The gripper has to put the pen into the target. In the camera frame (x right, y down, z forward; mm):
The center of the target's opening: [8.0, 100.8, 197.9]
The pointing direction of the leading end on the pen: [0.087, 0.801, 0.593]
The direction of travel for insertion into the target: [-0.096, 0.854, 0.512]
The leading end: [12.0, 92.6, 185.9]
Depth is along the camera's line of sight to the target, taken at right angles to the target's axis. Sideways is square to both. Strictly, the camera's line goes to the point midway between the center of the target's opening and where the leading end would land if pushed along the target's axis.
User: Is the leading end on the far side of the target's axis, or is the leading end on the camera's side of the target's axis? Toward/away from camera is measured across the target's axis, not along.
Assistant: camera's side

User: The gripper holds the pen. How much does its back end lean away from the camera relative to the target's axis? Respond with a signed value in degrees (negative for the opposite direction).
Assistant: -8

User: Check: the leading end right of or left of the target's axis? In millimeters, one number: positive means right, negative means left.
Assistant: +4.1

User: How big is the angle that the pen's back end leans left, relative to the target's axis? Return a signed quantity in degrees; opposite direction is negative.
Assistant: +9
